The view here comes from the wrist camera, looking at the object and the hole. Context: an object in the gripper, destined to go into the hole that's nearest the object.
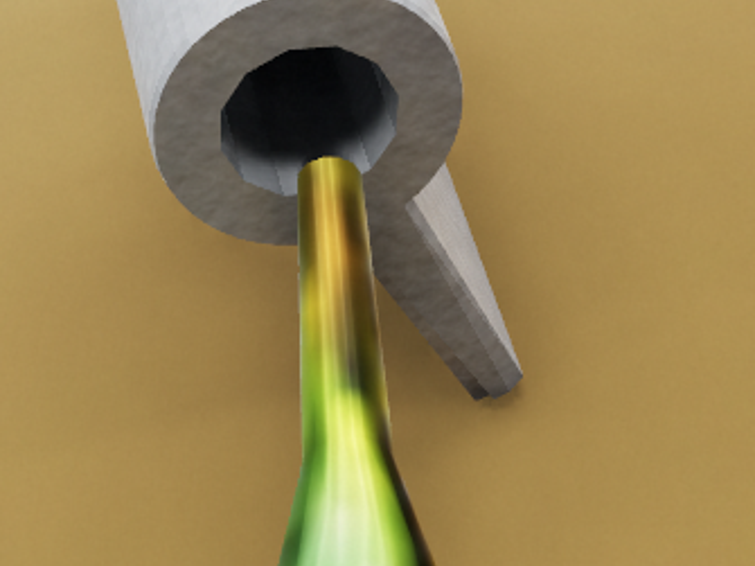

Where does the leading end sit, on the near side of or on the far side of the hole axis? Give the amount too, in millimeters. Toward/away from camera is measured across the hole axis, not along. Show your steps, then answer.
Leading end at (329, 179), hole at (309, 122)
Gap along the axis ≈ 2.6 mm
Pushed straight in, it lands at (319, 147)
Its miss has a component of 26.1 px to the far side
Scale that way ≈ 16.05 px/mm
Offset = 26.1 / 16.05 = 1.6 mm
So: 1.6 mm to the far side
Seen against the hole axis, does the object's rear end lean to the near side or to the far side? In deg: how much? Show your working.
If it were straight, the object would be seen about 40° from end-on
It's seen about 48° from end-on
Its rear end leans 48 - 40 = 8° to the far side, so its leading end points to the near side
So: 8 deg to the far side
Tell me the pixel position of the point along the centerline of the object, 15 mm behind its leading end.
(345, 427)
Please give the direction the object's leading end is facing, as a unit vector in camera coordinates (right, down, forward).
[-0.06, -0.83, 0.56]
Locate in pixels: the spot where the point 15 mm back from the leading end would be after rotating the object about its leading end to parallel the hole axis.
(394, 388)
